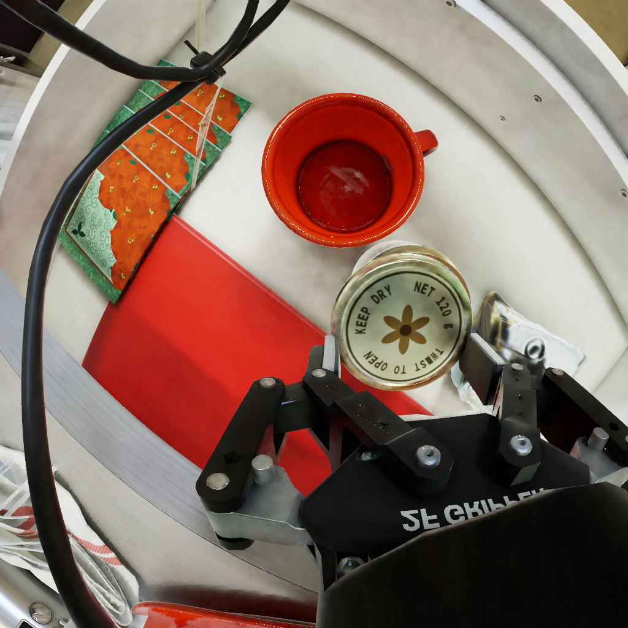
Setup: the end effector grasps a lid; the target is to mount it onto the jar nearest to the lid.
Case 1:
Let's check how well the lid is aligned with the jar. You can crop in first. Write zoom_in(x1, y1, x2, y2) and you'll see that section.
zoom_in(270, 180, 540, 450)
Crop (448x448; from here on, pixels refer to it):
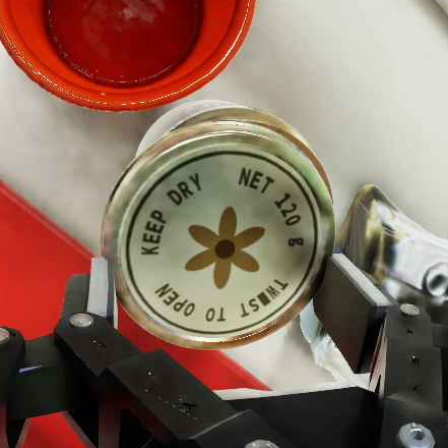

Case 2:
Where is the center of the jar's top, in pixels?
x=242, y=220

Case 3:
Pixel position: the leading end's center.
x=219, y=238

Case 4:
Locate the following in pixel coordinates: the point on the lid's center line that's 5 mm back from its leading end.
x=222, y=245

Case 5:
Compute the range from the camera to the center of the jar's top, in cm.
18.3 cm

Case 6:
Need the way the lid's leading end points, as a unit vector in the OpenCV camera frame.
[0.06, -0.35, 0.94]

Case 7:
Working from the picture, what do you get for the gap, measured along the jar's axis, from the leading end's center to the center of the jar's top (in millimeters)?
17 mm

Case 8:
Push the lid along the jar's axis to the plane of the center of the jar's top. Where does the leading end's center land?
x=211, y=224

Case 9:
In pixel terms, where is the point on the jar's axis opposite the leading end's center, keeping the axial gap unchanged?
x=253, y=234

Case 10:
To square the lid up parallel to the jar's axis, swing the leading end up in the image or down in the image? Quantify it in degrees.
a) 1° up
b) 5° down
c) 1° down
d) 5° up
b

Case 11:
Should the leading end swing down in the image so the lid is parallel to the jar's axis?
yes

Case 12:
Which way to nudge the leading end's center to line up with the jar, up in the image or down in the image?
up

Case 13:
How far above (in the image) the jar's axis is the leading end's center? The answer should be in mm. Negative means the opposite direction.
-2

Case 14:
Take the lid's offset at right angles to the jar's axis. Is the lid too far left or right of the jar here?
left

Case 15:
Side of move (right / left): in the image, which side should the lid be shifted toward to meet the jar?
Right

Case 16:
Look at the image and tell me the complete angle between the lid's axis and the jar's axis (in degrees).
5°

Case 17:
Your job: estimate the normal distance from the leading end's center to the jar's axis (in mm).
11 mm
